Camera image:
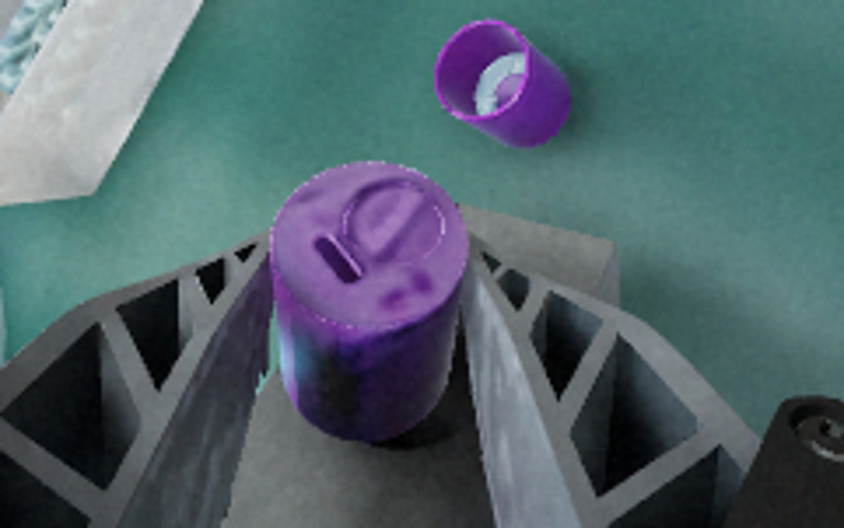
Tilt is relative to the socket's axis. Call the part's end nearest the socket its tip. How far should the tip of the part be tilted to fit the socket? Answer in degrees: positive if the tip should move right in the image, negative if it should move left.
+9°

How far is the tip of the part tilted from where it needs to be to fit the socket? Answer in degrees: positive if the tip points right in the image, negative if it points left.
-9°

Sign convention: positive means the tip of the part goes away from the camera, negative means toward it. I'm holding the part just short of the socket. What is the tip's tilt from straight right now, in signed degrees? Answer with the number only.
12

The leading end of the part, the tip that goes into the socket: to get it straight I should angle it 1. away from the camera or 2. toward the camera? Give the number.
2

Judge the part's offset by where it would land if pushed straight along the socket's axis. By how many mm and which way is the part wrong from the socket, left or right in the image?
6.6 mm left
